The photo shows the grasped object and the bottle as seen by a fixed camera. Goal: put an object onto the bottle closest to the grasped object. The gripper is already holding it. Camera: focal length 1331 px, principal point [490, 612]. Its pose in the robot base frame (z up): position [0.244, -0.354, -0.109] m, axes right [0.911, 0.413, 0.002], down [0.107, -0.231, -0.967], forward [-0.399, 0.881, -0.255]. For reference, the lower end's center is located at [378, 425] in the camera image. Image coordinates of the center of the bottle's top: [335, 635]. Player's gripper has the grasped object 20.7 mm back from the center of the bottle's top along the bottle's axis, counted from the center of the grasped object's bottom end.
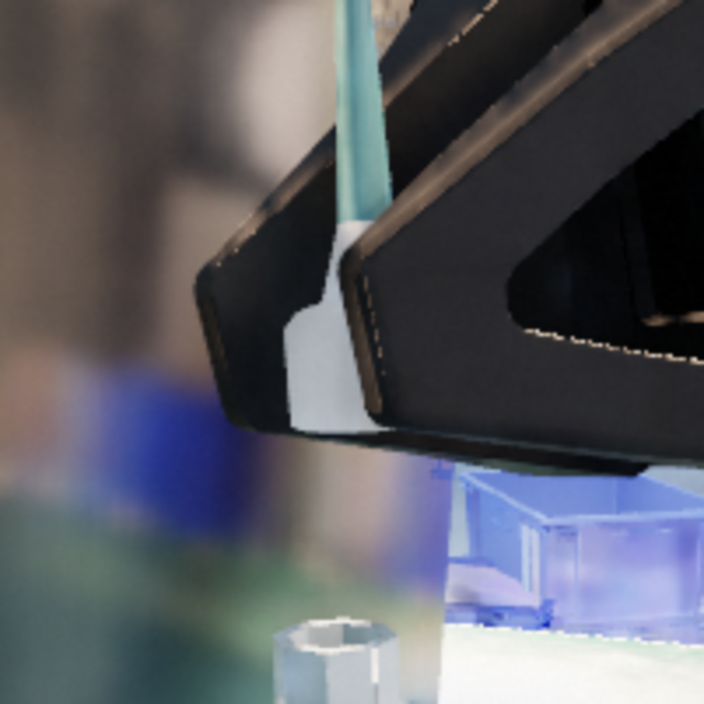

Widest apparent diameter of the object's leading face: 173 px
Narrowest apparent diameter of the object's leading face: 12 px
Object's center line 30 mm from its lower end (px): [358, 90]
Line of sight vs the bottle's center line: 74 degrees
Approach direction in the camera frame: [0.00, 0.97, 0.25]
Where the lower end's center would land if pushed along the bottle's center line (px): [382, 636]
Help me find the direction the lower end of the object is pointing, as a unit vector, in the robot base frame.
[0.06, -0.02, -1.00]
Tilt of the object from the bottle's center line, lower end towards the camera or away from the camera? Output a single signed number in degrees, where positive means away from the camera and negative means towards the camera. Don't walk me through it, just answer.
-3
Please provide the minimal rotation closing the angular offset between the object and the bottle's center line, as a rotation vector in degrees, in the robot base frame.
[1, 3, 0]
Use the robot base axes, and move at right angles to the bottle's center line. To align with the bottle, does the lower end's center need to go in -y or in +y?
-y
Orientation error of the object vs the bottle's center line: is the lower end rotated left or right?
Right
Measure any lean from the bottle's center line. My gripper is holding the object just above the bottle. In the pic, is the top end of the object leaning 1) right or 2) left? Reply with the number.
2
